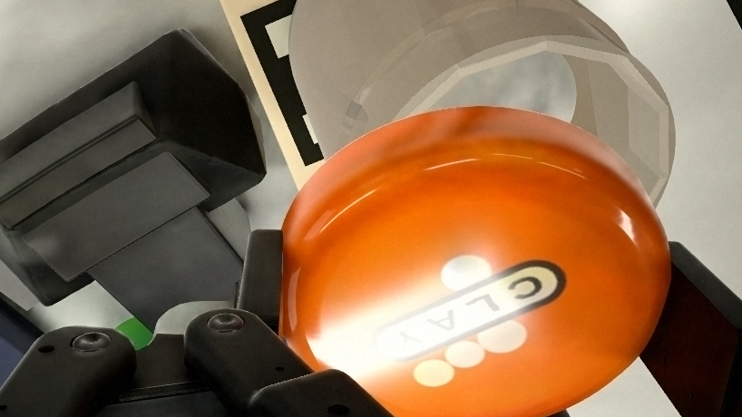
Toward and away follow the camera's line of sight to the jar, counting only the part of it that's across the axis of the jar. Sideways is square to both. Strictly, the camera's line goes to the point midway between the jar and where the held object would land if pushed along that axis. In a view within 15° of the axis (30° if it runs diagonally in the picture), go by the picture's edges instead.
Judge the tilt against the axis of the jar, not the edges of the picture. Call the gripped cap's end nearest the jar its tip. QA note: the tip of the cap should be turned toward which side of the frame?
Left

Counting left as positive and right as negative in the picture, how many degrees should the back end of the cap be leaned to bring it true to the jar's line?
-12°

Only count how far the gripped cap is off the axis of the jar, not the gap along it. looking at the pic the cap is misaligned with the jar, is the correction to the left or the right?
to the right

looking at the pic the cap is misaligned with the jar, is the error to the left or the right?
to the left

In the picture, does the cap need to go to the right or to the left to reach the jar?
It needs to go to the right.
